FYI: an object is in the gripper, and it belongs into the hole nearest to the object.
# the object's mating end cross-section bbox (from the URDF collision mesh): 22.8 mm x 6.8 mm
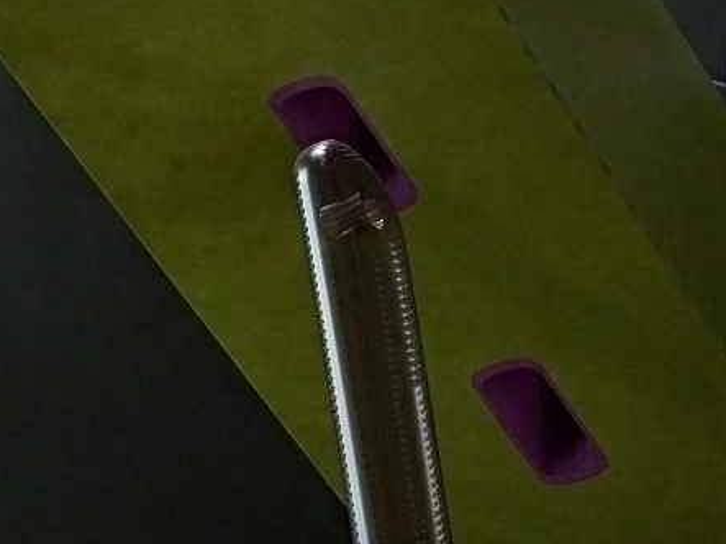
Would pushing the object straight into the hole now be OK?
No. Swing the object's back end 9 degrees to the left and 6 degrees nearer to the camera, pivoting on its leading end. Turn it 4 degrees clockwise, as seen from its back end. Then guide it straight in.

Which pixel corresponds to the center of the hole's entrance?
(344,148)

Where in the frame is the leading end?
(341,157)

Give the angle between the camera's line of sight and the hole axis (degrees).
46 degrees

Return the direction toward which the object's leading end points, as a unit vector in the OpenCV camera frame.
[-0.09, -0.81, 0.58]

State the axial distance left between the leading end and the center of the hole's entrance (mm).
2.1 mm

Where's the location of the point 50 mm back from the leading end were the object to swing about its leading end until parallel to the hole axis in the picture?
(331,427)

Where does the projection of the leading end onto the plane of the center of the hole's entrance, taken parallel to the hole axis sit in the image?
(341,147)
